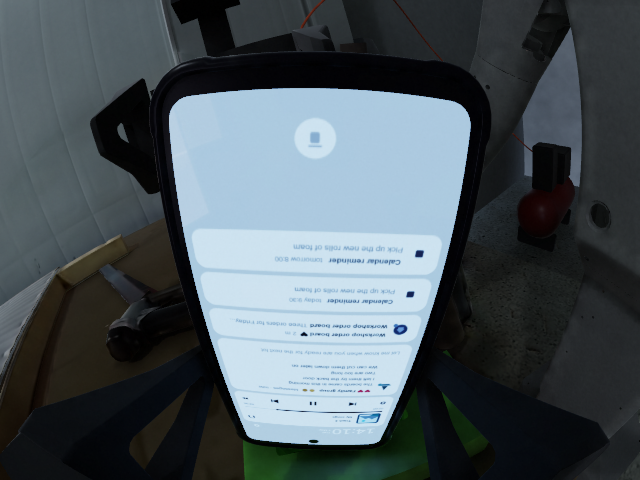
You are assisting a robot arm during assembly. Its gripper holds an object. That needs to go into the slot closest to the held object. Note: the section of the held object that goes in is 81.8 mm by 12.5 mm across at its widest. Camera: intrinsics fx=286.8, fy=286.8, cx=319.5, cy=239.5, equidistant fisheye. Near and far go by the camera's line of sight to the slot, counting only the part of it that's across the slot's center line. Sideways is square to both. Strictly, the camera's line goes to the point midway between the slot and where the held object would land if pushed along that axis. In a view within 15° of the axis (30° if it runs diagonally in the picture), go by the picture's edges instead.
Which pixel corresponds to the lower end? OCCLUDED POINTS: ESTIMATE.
[313, 442]
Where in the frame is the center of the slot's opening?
[340, 431]
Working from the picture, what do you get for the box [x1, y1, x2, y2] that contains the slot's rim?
[274, 400, 409, 456]
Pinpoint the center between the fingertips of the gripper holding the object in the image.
[314, 358]
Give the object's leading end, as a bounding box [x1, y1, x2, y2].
[253, 429, 374, 450]
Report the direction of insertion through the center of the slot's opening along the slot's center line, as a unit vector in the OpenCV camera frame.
[0.24, 0.86, 0.44]
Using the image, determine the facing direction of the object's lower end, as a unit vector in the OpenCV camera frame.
[-0.02, 0.89, 0.45]
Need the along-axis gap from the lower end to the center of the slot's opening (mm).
10.5 mm
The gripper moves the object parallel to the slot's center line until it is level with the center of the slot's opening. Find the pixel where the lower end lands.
[318, 448]
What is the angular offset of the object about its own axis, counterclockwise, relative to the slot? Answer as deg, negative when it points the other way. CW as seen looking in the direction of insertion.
-13
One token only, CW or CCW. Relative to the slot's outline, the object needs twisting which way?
CCW
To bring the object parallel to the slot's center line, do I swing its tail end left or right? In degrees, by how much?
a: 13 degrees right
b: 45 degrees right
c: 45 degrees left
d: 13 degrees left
d
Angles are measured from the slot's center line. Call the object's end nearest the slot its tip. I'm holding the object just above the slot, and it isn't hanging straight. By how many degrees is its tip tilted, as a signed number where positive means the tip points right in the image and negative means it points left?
-13°
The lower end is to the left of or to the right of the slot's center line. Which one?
left
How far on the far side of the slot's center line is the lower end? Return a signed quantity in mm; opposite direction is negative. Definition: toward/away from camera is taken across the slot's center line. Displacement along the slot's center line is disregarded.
-3.2
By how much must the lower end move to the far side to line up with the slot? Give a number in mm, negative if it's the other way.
3.2
